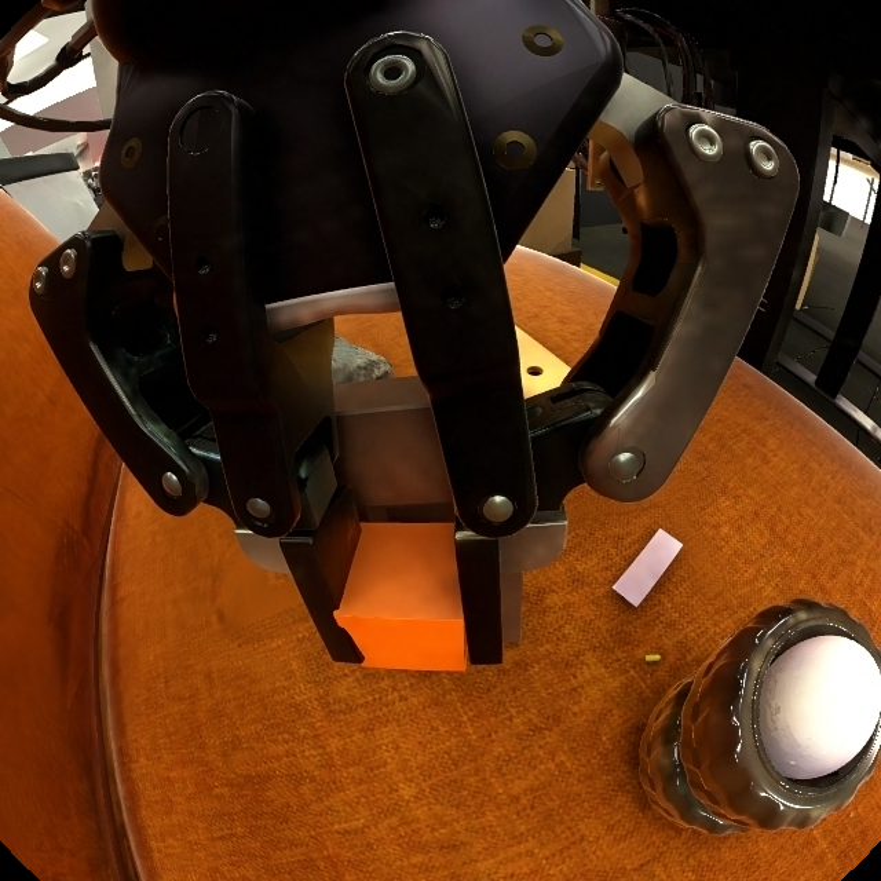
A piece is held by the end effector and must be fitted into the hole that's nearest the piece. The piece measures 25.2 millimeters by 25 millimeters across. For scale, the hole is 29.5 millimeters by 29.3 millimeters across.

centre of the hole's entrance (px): (433, 550)
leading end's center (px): (415, 556)
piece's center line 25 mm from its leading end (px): (405, 646)
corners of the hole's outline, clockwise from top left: (365, 506), (489, 499), (494, 587), (388, 591)
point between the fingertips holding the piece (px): (416, 631)
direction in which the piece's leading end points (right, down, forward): [0.05, -0.57, 0.82]
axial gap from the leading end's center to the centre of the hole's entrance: 2 mm
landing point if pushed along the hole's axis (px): (416, 551)
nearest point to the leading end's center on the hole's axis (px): (433, 556)

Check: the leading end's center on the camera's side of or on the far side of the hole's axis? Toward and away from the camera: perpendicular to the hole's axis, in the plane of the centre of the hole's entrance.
far side

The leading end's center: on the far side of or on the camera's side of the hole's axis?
far side

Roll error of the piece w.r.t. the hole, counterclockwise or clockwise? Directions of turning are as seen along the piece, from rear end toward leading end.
clockwise

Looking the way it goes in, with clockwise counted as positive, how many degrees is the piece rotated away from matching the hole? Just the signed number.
+3

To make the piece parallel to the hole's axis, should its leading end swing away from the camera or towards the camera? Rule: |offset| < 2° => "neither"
away

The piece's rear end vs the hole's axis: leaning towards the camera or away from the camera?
away

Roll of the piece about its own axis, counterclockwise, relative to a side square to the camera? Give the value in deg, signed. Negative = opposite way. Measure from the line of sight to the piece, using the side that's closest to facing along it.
11

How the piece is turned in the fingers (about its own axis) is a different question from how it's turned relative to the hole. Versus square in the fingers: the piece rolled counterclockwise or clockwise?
clockwise
